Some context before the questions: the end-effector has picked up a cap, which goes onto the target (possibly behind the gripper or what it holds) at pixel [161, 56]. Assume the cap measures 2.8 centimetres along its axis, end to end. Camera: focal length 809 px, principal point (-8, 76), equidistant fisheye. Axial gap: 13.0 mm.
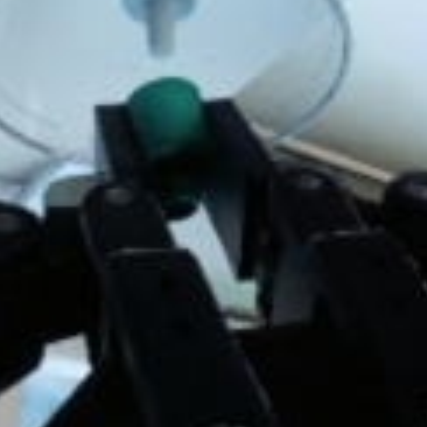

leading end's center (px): (161, 102)
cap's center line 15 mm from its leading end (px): (169, 158)
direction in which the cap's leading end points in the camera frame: [0.03, -0.74, 0.67]
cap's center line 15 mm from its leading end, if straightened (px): (163, 162)
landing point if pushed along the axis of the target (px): (160, 54)
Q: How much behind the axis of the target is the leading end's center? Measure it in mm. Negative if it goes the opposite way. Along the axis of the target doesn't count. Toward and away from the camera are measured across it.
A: -0.5
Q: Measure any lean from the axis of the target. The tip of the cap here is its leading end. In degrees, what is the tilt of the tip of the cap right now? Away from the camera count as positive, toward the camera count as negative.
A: +6°
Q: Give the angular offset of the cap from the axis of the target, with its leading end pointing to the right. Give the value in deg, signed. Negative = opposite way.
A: -5
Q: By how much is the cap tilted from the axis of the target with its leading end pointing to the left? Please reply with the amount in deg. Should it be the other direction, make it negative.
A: 5
